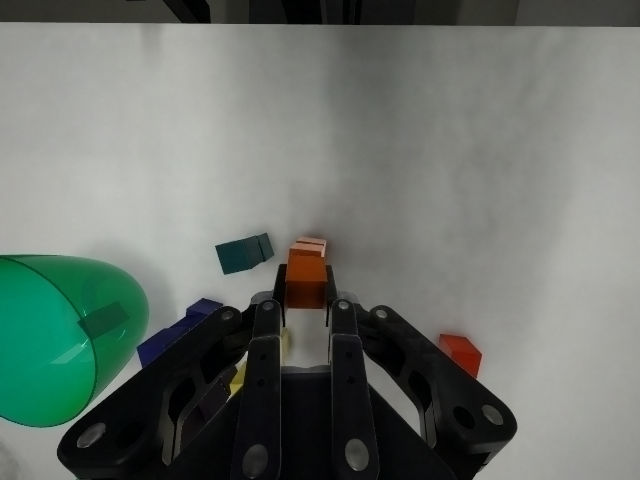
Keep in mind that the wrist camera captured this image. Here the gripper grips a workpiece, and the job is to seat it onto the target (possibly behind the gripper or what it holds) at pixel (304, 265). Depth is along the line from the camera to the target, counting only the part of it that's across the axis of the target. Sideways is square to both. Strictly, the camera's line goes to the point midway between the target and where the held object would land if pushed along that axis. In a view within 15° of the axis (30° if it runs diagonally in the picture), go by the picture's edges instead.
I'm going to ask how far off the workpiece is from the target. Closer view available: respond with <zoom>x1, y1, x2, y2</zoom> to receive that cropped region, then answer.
<zoom>280, 230, 380, 330</zoom>
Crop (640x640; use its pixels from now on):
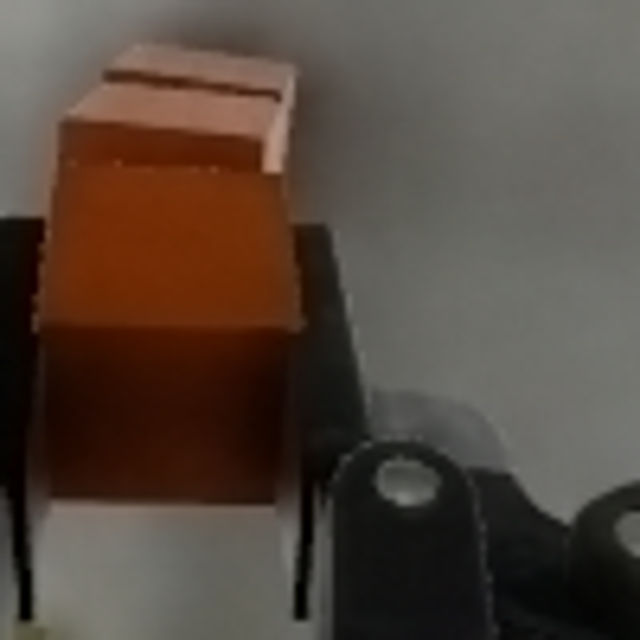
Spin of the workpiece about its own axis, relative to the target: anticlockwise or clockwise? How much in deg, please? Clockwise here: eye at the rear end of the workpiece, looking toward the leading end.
1.1 degrees clockwise
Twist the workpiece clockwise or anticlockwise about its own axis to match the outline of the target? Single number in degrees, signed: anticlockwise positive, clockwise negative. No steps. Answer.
+1.1
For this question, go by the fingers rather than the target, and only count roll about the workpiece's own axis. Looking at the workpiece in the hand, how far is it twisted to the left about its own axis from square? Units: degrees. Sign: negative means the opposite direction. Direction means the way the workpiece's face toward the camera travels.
-1.8
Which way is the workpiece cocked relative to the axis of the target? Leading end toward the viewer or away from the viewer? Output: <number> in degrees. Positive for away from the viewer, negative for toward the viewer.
-16.1
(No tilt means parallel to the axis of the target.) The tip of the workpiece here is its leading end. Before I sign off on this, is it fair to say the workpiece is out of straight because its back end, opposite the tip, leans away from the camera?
Yes
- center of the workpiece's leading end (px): [165, 253]
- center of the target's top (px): [154, 229]
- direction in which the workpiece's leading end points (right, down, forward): [-0.05, -0.53, 0.85]
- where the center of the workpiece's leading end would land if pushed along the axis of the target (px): [178, 230]
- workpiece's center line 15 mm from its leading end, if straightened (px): [140, 296]
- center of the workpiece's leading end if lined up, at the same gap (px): [140, 252]
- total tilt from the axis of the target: 24.9 degrees
